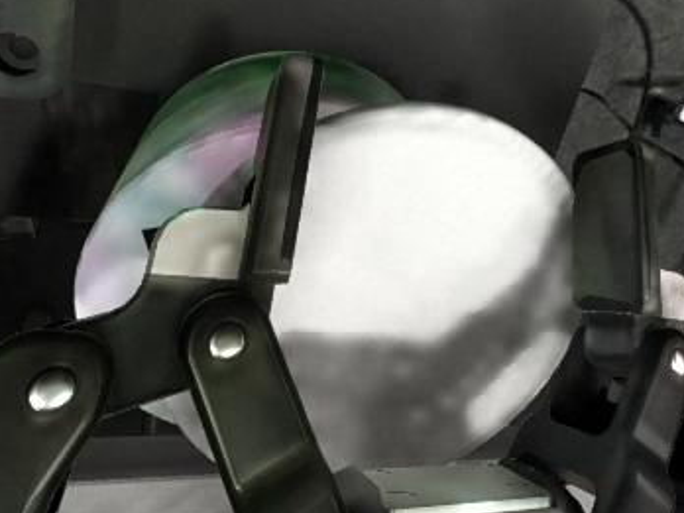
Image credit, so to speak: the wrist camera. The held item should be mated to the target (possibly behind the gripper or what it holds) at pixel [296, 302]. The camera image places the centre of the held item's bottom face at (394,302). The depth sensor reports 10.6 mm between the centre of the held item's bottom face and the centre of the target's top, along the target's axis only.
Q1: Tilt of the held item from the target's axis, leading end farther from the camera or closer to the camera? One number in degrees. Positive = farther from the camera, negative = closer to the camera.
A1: 5
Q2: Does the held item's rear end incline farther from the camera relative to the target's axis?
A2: no
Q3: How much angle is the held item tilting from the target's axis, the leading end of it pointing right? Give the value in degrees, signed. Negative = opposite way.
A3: -4
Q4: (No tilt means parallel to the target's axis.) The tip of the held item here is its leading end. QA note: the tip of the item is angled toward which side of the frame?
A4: Left
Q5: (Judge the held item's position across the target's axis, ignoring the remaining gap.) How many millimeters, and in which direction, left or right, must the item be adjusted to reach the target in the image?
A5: 23.7 mm, left
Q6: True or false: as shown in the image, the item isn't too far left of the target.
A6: True
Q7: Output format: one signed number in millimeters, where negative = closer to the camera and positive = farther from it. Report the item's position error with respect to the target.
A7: -2.8
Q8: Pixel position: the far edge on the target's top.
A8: (320,431)
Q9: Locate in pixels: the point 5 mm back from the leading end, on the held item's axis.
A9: (399,315)
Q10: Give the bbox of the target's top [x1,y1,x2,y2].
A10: [77, 129, 477, 439]
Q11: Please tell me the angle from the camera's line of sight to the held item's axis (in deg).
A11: 39°
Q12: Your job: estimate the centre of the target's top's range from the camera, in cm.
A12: 15.3 cm
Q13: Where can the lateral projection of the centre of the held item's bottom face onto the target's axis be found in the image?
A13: (297,332)
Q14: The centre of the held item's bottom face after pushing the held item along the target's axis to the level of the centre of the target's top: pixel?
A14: (387,274)
